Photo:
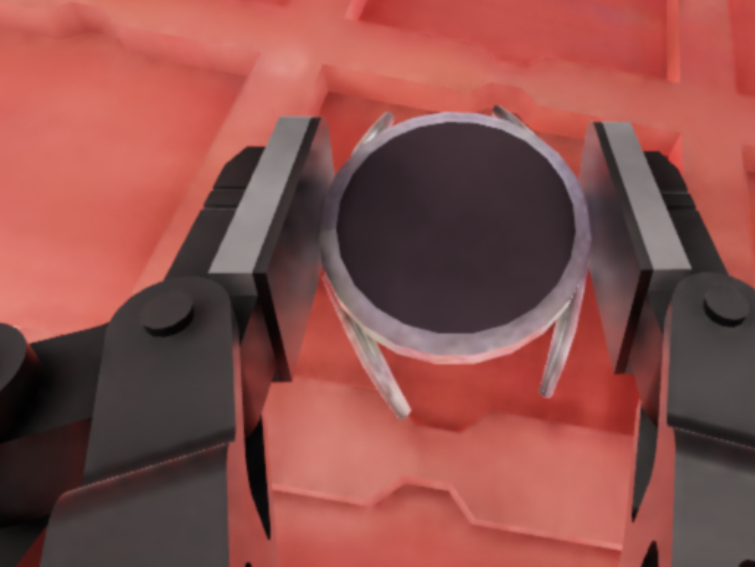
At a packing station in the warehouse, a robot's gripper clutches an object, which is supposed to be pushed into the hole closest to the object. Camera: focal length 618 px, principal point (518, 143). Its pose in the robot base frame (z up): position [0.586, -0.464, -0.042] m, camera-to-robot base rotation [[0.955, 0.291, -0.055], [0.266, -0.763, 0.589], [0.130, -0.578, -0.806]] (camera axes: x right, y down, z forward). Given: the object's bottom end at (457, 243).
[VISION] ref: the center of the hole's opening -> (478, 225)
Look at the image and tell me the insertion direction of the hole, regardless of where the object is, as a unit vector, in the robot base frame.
[0.00, 0.00, -1.00]

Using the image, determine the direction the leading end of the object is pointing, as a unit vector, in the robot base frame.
[0.02, 0.02, -1.00]

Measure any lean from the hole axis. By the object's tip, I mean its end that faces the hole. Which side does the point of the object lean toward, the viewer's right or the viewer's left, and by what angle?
The viewer's right, 2°

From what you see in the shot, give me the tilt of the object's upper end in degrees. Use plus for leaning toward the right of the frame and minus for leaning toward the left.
-2°

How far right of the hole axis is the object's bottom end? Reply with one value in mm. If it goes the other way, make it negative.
-3.6

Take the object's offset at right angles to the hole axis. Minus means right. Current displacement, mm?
3.6 mm

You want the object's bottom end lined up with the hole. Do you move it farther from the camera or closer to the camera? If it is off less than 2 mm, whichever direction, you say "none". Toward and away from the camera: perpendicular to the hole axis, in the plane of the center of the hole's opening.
farther

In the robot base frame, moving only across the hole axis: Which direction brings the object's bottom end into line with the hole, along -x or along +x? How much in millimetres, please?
1.1 mm +x
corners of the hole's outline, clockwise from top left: (327, 50), (682, 119), (691, 473), (177, 381)
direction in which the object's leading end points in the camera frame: [-0.10, 0.57, 0.82]
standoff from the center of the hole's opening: 14.8 mm
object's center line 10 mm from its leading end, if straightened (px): (460, 217)
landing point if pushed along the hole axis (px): (453, 276)
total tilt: 2°
